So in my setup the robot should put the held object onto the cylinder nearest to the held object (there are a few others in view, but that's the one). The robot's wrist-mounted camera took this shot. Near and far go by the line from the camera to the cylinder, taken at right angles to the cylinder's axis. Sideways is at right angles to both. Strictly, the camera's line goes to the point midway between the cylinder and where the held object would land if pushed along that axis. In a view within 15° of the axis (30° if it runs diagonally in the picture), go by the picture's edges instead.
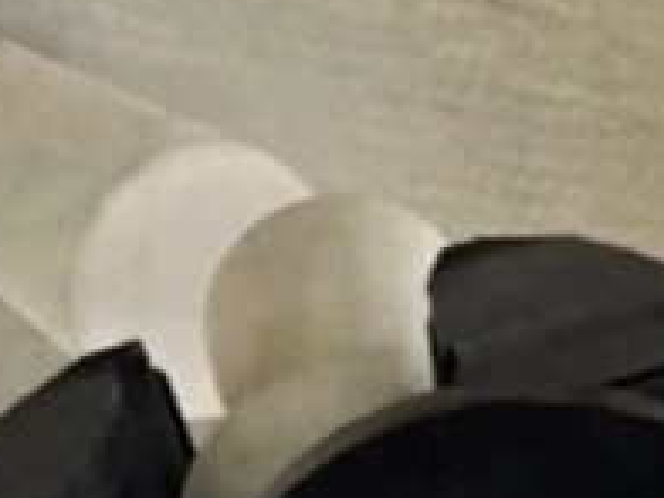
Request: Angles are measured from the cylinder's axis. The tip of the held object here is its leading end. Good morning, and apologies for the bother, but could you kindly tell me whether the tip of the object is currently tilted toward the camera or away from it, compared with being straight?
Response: Away
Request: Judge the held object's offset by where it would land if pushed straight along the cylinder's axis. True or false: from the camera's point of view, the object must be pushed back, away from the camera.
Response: True
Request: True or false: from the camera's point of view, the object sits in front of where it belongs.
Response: True
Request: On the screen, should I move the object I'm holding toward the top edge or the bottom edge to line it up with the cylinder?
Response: bottom
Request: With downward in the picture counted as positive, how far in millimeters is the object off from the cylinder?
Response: -3 mm
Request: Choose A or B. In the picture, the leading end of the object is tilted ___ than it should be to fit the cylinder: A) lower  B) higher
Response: B
